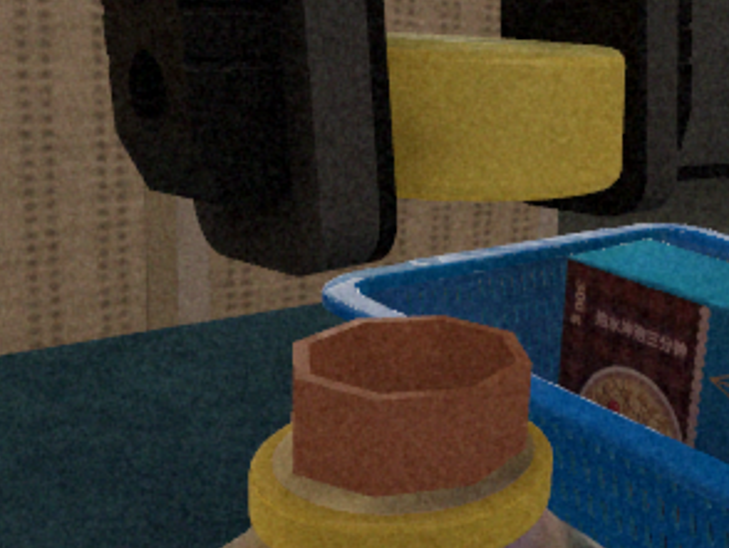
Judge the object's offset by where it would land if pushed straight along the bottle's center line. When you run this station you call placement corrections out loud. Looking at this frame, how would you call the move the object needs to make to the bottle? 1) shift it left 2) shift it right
1

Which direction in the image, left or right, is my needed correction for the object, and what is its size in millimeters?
Left, 4.9 mm

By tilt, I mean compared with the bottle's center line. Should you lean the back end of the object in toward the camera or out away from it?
toward

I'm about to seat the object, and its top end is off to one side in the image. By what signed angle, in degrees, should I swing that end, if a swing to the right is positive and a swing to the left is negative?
2°

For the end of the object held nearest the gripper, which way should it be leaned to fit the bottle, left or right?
right

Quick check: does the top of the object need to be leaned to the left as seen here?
No.
